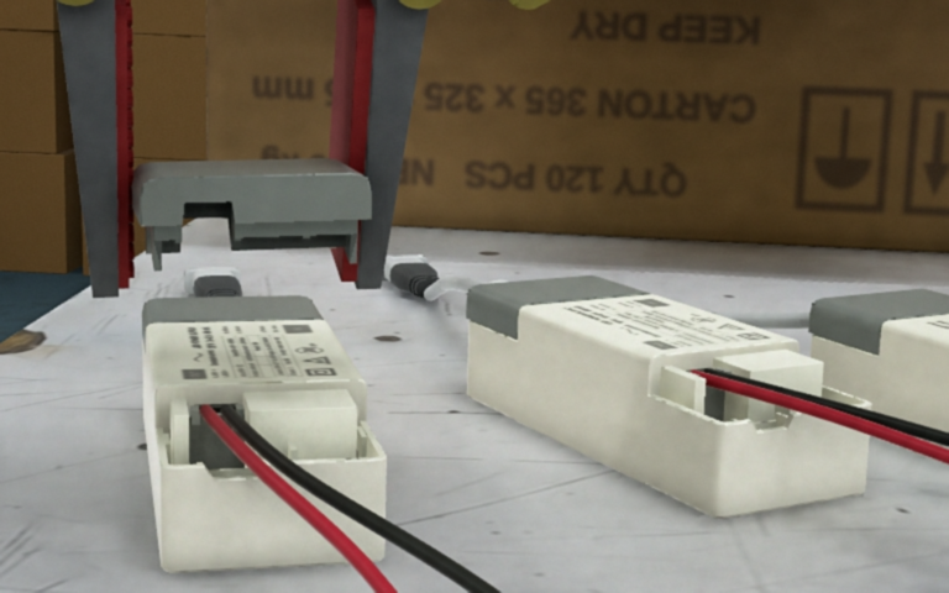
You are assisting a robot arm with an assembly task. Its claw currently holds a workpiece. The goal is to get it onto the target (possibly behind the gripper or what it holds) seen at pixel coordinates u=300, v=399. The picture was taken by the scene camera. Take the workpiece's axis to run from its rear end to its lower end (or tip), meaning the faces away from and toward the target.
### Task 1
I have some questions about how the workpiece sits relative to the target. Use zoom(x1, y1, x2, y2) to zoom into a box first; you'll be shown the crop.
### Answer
zoom(160, 70, 570, 480)
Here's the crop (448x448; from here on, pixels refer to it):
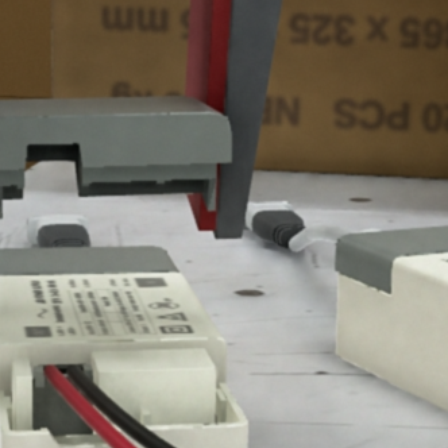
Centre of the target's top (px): (153, 359)
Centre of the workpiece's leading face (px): (98, 207)
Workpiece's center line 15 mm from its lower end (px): (96, 118)
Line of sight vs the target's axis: 75 degrees
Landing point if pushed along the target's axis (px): (98, 360)

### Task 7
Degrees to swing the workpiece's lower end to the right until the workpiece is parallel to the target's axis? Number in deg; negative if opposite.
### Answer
-1

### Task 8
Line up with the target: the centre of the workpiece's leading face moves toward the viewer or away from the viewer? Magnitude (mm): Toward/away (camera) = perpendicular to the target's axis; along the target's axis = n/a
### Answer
Away, 0.8 mm

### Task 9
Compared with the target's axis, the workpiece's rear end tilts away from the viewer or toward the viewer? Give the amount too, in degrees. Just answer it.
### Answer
Away, 1 degree

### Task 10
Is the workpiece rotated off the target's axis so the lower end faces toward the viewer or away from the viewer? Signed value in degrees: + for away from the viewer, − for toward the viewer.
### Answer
-1
